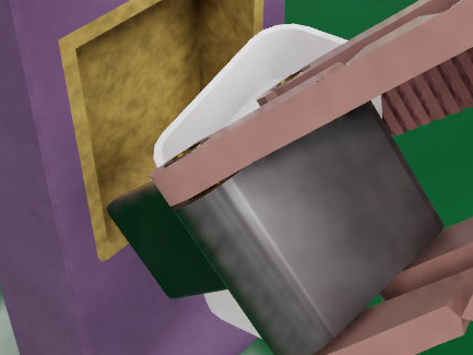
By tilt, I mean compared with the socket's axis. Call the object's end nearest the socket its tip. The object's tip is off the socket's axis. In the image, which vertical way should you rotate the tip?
Up

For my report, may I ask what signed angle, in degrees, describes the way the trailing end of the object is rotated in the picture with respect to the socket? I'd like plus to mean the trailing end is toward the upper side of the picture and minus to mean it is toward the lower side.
+7°

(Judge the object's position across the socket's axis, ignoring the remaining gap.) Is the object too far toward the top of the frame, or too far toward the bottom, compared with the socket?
Too far toward the bottom

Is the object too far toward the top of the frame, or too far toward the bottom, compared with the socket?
Too far toward the bottom

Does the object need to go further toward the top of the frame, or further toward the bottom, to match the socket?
Further toward the top

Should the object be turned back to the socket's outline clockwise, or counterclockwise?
clockwise
